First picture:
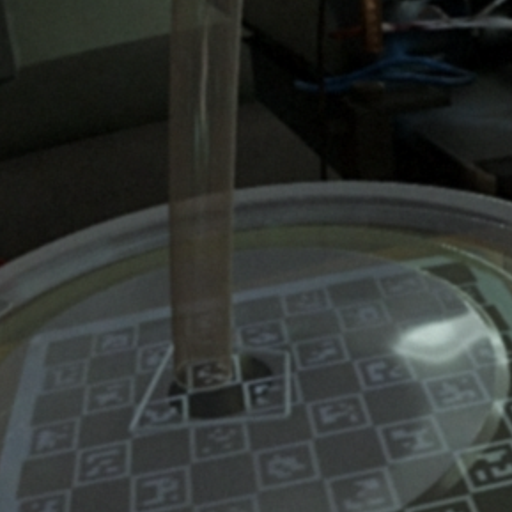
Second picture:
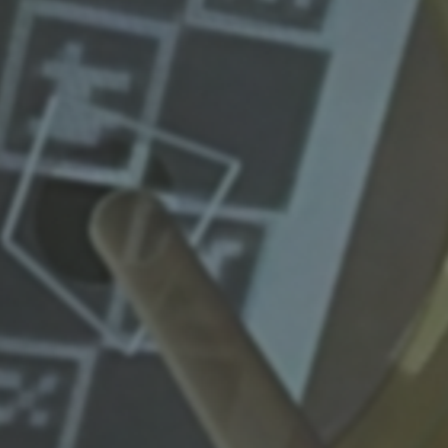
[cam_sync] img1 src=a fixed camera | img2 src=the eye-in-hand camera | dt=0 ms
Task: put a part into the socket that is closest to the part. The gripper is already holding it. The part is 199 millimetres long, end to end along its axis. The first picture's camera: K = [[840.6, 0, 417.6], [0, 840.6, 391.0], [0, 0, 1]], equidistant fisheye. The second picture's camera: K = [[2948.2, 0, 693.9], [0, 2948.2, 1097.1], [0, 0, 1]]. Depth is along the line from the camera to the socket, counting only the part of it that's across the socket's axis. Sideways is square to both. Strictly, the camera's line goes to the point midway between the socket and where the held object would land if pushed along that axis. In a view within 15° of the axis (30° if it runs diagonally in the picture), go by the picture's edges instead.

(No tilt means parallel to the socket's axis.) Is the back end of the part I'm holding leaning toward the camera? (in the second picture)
Yes.
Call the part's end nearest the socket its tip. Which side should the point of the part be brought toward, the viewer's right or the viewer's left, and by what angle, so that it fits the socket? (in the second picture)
The viewer's left, 5°
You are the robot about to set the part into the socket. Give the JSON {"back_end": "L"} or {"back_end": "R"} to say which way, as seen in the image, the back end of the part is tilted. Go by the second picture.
{"back_end": "L"}
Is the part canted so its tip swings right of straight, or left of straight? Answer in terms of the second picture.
Right
